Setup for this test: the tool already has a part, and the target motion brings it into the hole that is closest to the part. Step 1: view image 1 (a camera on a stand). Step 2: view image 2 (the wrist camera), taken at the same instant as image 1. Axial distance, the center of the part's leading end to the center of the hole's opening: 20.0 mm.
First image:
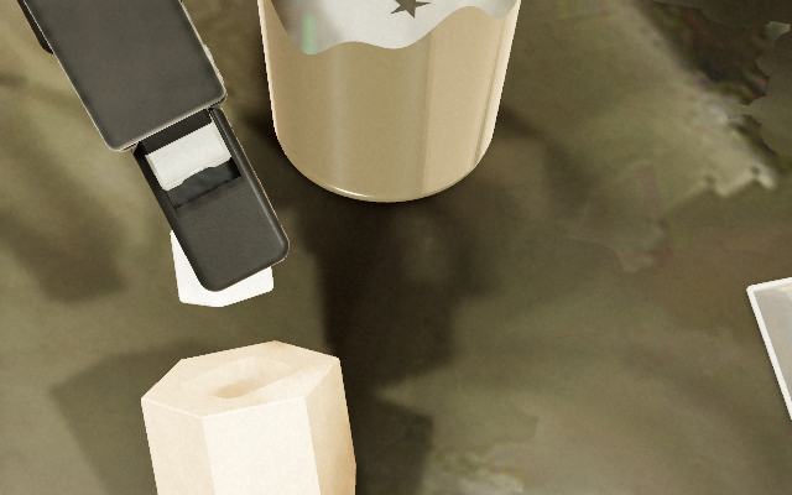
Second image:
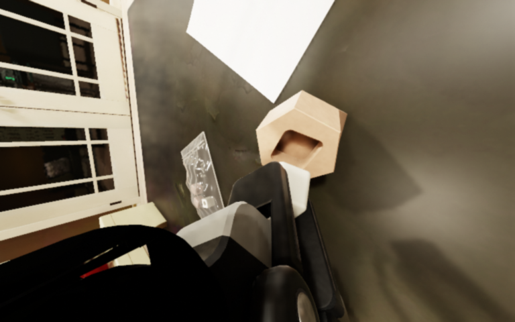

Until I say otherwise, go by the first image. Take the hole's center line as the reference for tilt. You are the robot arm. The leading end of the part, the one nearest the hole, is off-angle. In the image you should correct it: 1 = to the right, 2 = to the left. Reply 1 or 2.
1
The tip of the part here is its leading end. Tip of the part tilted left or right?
Left
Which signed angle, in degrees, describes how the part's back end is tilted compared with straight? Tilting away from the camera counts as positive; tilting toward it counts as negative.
+4°
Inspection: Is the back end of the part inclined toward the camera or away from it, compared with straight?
The back end is inclined 4° away from the camera.
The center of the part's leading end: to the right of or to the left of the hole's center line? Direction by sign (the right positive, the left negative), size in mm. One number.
0.1
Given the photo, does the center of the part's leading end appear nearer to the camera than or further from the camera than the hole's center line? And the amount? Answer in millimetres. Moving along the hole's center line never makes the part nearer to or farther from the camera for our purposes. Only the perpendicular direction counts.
Nearer, 0.1 mm
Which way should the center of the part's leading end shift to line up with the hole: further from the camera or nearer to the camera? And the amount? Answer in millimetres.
Further, 0.1 mm
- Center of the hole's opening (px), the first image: (240, 377)
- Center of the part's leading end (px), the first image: (227, 296)
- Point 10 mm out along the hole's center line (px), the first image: (233, 336)
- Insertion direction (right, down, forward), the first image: [0.14, 0.94, 0.31]
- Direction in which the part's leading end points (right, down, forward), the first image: [0.11, 0.96, 0.24]
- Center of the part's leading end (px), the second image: (286, 176)
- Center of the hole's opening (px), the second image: (294, 151)
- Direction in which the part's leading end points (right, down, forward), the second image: [0.32, -0.66, 0.68]
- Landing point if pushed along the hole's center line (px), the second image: (294, 151)
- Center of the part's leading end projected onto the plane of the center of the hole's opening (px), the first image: (240, 377)
